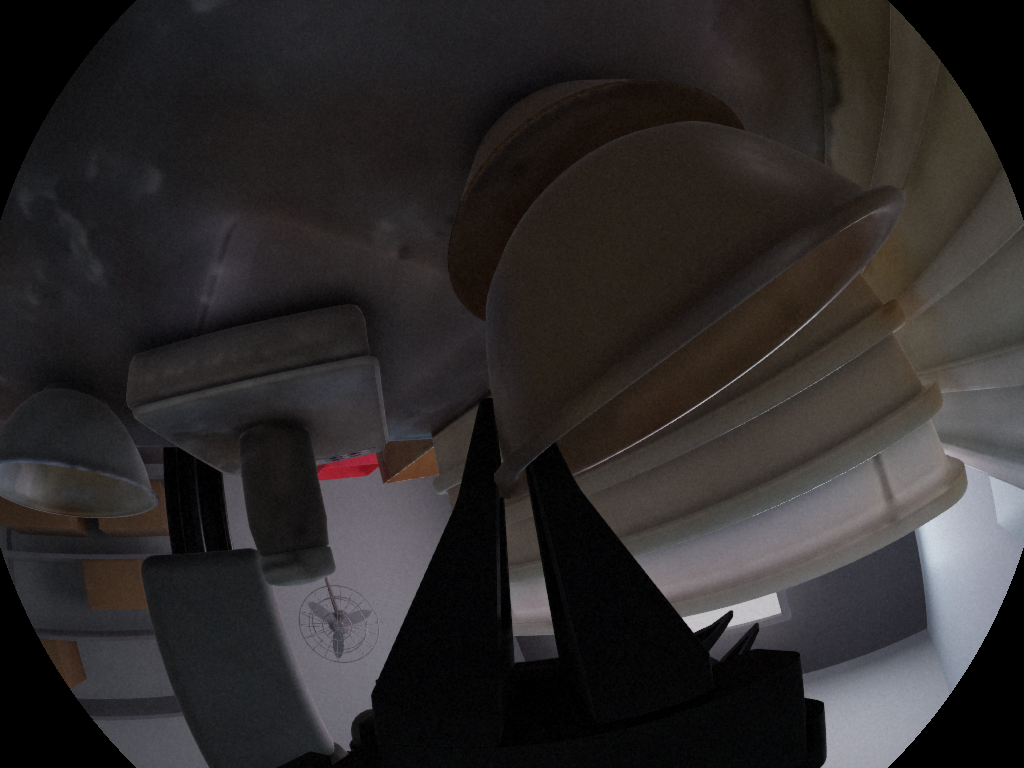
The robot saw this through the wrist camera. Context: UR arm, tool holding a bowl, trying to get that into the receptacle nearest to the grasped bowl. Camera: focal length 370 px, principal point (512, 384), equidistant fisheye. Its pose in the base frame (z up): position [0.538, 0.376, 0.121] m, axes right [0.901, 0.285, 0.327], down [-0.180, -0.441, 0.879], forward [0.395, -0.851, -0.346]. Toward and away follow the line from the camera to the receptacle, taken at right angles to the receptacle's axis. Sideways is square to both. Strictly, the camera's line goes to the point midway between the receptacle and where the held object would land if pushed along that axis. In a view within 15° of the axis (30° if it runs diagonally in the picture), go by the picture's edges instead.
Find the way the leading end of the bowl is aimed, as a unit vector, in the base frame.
[-0.11, -0.05, -0.99]
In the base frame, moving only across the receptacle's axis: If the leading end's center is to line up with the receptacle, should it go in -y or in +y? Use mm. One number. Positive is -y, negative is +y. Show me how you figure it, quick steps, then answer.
Move right ≈ 0.7 mm, along [0.61, 0.80, 0.00]
Move away from the camera ≈ 10.4 mm, along [0.80, -0.61, 0.00]
y: 0.7 × 0.8 + 10.4 × -0.61 = -5.8 mm
So: 5.8
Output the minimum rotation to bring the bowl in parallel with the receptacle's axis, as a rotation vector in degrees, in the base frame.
[3, -6, 0]
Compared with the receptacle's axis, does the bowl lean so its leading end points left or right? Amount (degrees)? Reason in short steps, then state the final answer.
Leading end at (622, 246)
50 mm back along its center line: (708, 359)
If it were straight, that would be at (693, 367)
The difference has a component of 16.6 px right
At about 3.11 px/mm, that's 16.6 / 3.11 = 5.3 mm
Its back end leans asin(5.3 / 50) = 6° that way, so its leading end points left
So: Left, 6°
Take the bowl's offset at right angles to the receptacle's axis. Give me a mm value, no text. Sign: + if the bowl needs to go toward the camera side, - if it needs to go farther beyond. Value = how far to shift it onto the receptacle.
-10.4
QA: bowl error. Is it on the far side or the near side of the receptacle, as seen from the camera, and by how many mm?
Near side, 10.4 mm
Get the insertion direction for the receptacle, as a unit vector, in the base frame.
[0.00, 0.00, -1.00]
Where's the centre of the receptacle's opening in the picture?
(616, 233)
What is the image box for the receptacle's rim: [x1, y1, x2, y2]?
[451, 83, 745, 326]
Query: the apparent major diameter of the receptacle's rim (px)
323 px
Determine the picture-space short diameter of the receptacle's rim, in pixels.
203 px
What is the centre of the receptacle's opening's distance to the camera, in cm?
15.3 cm
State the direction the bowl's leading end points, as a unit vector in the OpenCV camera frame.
[-0.44, -0.83, 0.35]
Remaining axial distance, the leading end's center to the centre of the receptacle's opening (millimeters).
13.2 mm
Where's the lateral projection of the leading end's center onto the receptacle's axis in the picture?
(632, 257)
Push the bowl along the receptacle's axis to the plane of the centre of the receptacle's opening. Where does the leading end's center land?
(606, 221)
